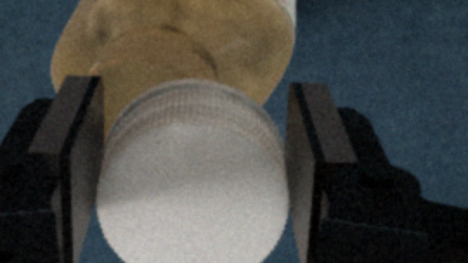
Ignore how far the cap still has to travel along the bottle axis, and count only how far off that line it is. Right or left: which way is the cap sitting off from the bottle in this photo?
right
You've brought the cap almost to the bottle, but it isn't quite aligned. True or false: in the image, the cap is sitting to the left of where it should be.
False
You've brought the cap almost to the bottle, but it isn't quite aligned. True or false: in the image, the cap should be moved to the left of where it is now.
True
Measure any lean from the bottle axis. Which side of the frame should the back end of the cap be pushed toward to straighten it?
Left
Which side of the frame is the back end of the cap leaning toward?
Right
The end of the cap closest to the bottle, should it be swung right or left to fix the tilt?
It should be swung right.
